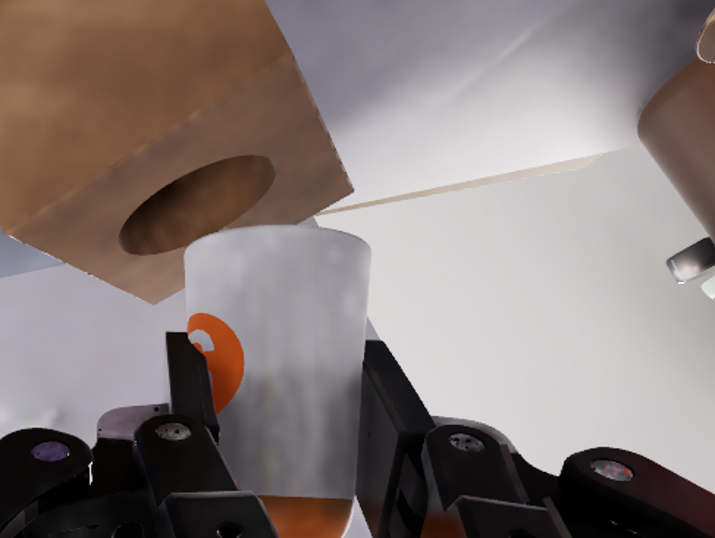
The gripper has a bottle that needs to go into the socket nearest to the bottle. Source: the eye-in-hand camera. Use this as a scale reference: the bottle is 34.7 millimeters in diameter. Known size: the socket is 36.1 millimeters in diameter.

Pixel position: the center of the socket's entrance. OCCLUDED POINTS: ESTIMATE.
(197,208)

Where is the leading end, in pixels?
(276,252)

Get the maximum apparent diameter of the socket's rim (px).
175 px

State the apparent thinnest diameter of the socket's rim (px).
65 px

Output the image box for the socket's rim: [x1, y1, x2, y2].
[118, 155, 276, 255]

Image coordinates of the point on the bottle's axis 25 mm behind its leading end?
(274,383)

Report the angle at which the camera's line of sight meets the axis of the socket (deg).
68°

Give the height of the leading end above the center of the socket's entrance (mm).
20 mm

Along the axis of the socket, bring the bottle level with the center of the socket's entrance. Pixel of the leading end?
(231,162)

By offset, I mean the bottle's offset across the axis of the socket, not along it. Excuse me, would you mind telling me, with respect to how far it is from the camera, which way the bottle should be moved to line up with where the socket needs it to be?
Farther from the camera

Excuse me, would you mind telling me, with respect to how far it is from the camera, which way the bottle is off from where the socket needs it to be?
Too near the camera

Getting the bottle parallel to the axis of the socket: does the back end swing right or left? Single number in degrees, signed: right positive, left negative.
26
